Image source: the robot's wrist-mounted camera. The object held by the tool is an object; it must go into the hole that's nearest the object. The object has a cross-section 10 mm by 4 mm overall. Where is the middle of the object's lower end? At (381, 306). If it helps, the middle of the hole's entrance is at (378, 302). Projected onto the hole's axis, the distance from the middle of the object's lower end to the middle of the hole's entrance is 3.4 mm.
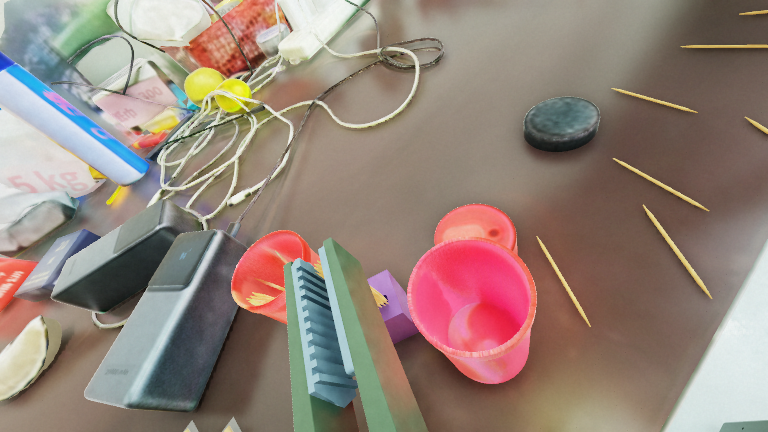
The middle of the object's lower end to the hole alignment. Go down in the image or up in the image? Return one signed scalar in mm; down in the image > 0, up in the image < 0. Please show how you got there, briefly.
Leading end at (381, 306), hole at (378, 302)
Gap along the axis ≈ 3.4 mm
Pushed straight in, it lands at (384, 308)
Its miss has a component of 6.1 px down in the image
Scale that way ≈ 1.74 px/mm
Offset = 6.1 / 1.74 = 3.5 mm
Answer: -3.5
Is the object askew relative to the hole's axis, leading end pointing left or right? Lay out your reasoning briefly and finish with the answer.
Leading end at (381, 306)
50 mm back along its center line: (332, 272)
If it were straight, that would be at (339, 266)
The difference has a component of 6.4 px left
At about 2.14 px/mm, that's 6.4 / 2.14 = 3.0 mm
Its back end leans asin(3.0 / 50) = 3° that way, so its leading end points right
Answer: right
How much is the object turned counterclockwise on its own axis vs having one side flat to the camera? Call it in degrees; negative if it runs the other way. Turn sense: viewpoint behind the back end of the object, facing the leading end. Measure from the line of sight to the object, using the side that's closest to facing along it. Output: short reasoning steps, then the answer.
Across its leading end, its midline runs from (375, 309) to (388, 302)
Square to the camera, that would run from (377, 312) to (386, 299)
So it's rolled about 32° clockwise
Answer: -32
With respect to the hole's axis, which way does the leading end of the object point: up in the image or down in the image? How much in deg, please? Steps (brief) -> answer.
Leading end at (381, 306)
50 mm back along its center line: (332, 272)
If it were straight, that would be at (339, 266)
The difference has a component of 4.7 px down in the image
At about 2.17 px/mm, that's 4.7 / 2.17 = 2.2 mm
Its back end leans asin(2.2 / 50) = 3° that way, so its leading end points up in the image
Answer: up, 3°
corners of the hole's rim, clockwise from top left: (368, 302), (386, 294), (389, 302), (371, 311)
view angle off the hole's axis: 29°
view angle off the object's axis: 29°
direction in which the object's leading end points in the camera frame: [0.41, 0.52, 0.75]
